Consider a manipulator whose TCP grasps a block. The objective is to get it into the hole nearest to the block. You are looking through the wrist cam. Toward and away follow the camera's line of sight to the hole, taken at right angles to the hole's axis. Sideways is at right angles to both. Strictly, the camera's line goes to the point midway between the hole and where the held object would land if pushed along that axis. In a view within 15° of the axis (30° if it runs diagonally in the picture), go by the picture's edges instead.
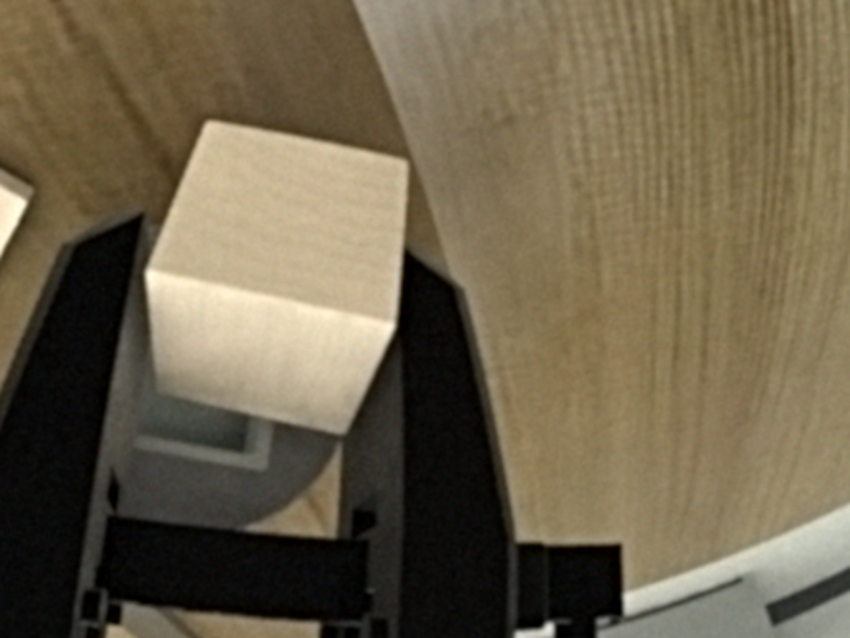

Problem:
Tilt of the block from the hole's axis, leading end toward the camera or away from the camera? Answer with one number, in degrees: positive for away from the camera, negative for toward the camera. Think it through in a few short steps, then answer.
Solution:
Leading end at [269, 335]
20 mm back along its center line: [284, 251]
If it were straight, that would be at [298, 279]
The difference has a component of 23.6 px away from the camera
At about 6.83 px/mm, that's 23.6 / 6.83 = 3.5 mm
Its back end leans asin(3.5 / 20) = 10° that way, so its leading end points toward the camera
Final answer: -10
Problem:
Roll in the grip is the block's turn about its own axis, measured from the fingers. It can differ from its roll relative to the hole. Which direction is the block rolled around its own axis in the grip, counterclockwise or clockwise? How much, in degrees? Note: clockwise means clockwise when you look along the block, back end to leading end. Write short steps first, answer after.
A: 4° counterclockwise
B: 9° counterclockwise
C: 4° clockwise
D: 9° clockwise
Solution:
Across its leading end, its midline runs from [181, 315] to [358, 355]
Square in the fingers, that would run from [178, 327] to [359, 343]
So it's rolled about 9° clockwise
Final answer: D
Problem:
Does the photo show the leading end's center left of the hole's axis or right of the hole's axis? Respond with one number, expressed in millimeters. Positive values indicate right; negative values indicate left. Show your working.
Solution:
Leading end at [269, 335], hole at [191, 368]
Gap along the axis ≈ 29.1 mm
Pushed straight in, it lands at [241, 388]
Its miss has a component of 54.2 px right
Scale that way ≈ 5.17 px/mm
Offset = 54.2 / 5.17 = 10.5 mm
Final answer: 10.5
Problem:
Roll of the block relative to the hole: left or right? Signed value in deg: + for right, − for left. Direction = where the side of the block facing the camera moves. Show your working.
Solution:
Across its leading end, its midline runs from [181, 315] to [358, 355]
Matched to the hole, that would run from [179, 323] to [359, 347]
So it's rolled about 6° left
Final answer: -6
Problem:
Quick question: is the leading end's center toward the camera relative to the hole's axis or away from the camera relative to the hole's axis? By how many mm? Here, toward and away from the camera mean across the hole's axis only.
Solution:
Toward, 0.2 mm
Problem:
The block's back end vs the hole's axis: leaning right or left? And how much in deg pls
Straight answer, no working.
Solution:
Left, 8°
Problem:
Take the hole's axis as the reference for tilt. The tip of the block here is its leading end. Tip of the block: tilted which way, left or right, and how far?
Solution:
8° to the right
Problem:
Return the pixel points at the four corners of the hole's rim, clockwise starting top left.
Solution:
[132, 285], [275, 313], [255, 455], [99, 426]
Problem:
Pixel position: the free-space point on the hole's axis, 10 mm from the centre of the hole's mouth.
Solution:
[195, 351]
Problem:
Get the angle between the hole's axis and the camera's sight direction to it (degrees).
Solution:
18°
